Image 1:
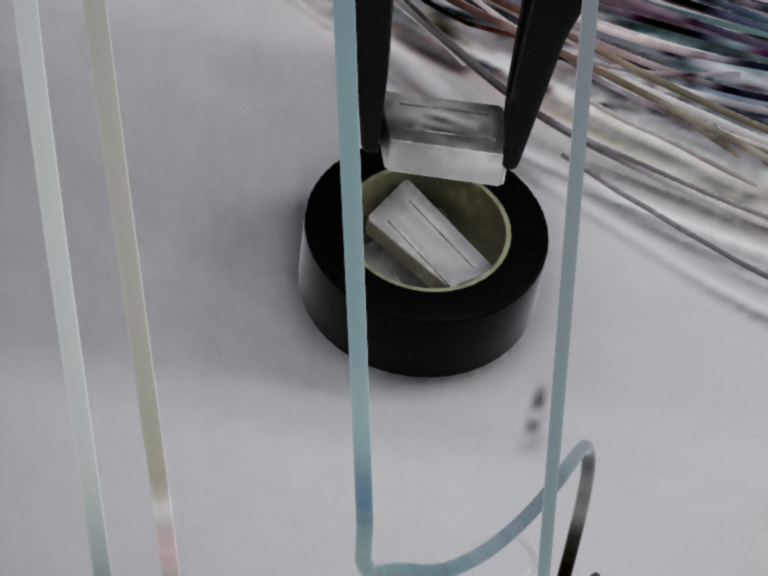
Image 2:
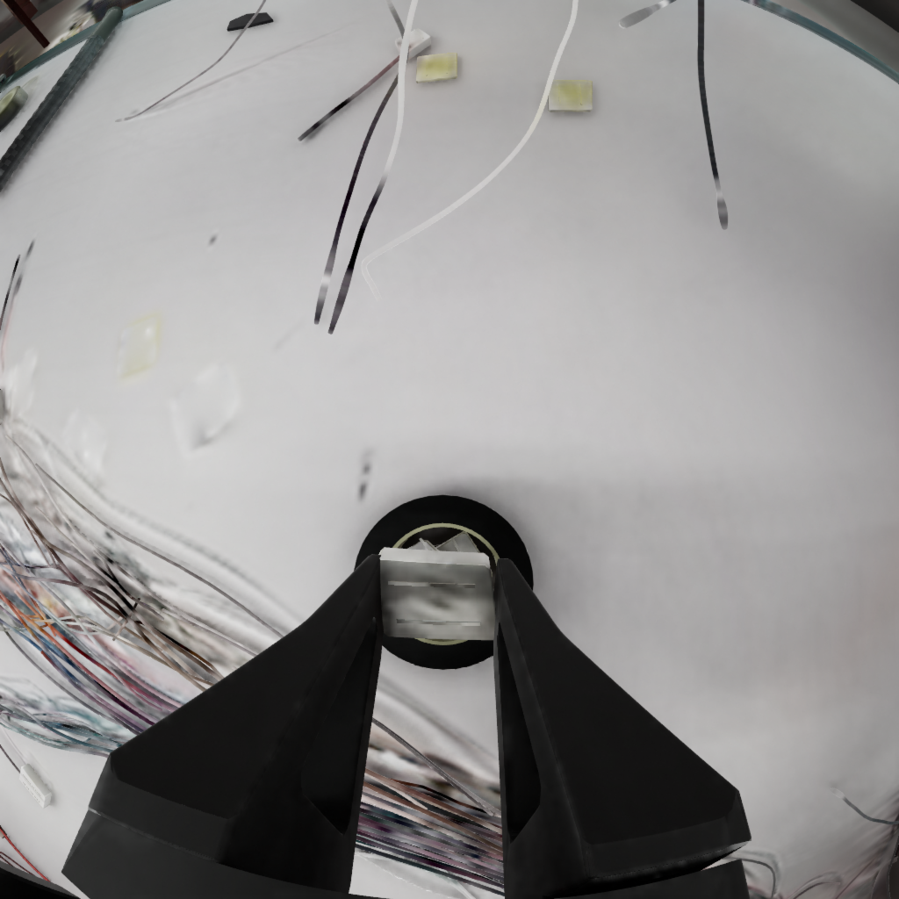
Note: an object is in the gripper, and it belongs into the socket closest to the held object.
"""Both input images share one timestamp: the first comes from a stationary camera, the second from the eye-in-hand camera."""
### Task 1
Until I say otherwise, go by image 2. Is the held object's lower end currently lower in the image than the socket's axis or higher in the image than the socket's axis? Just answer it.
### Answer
Higher
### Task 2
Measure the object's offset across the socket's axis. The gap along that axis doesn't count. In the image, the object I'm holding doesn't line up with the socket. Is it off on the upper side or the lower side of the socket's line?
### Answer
upper
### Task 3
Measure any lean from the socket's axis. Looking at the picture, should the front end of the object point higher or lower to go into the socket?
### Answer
lower
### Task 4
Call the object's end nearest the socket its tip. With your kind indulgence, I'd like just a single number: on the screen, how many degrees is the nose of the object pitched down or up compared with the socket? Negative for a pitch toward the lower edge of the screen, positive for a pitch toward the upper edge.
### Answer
+14°
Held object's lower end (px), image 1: (438, 154)
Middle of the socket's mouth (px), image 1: (427, 226)
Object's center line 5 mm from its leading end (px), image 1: (441, 135)
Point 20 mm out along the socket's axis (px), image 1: (437, 167)
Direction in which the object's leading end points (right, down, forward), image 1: [-0.11, 0.80, 0.59]
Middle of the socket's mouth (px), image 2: (442, 585)
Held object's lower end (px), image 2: (440, 587)
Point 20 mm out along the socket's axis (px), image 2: (439, 599)
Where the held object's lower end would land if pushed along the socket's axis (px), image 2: (444, 569)
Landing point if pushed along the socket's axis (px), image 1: (423, 242)
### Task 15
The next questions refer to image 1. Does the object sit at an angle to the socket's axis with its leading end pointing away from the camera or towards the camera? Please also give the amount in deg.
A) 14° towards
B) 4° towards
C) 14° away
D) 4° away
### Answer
A
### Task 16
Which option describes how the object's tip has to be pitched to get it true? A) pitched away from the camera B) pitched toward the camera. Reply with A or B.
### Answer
A
